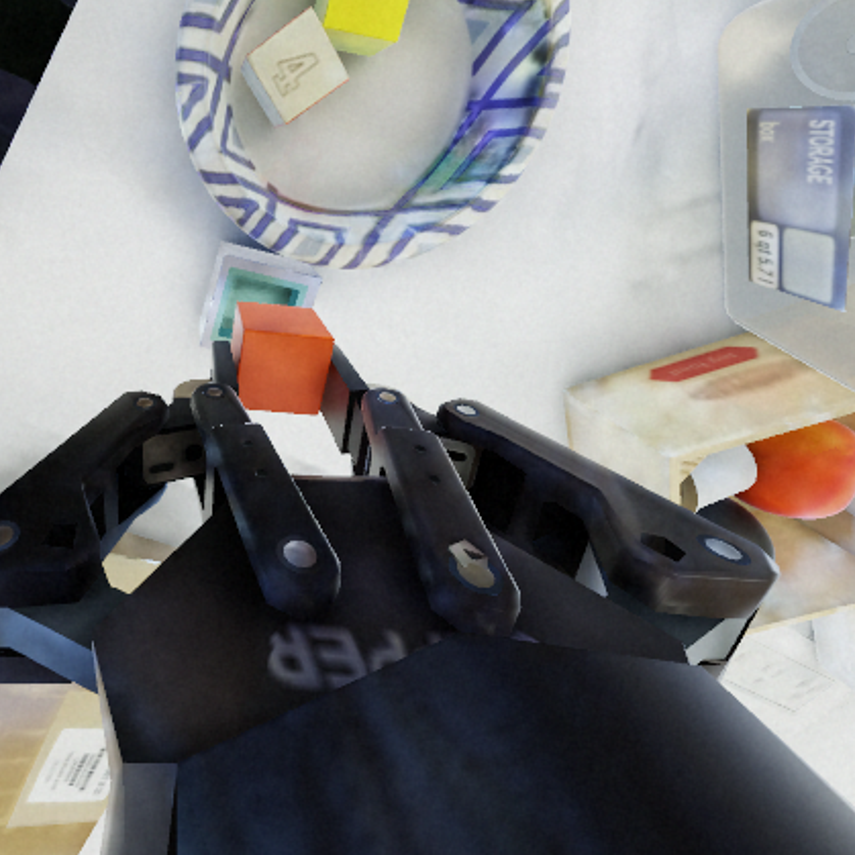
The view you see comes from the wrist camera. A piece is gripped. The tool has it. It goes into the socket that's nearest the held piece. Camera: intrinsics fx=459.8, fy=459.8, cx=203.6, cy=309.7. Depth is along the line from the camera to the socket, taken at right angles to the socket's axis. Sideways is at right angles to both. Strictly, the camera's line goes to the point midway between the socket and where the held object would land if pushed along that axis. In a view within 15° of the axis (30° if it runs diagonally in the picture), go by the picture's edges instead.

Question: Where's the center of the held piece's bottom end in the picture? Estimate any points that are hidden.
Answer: (269, 339)

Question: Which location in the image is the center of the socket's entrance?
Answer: (258, 313)

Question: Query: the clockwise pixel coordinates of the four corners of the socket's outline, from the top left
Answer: (234, 274), (300, 290), (280, 350), (217, 335)

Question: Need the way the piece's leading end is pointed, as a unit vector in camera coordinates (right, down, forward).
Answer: [-0.01, -0.32, 0.95]

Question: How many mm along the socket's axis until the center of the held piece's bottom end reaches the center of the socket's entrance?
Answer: Unclear at this size: roughly 17 to 39 mm. A closer look would settle it.

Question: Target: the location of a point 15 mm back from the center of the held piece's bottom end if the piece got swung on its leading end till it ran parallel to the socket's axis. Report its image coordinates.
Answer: (275, 354)

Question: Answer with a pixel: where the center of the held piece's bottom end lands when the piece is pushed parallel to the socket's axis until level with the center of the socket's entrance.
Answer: (259, 312)

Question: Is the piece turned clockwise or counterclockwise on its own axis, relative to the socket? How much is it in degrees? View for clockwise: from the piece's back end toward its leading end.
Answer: 8° counterclockwise

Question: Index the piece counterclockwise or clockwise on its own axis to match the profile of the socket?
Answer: clockwise

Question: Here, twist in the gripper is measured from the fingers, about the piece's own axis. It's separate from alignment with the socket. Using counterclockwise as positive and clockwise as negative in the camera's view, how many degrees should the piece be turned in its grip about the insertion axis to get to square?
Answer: +4°

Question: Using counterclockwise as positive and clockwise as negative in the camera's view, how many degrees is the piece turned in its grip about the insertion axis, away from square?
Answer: -4°
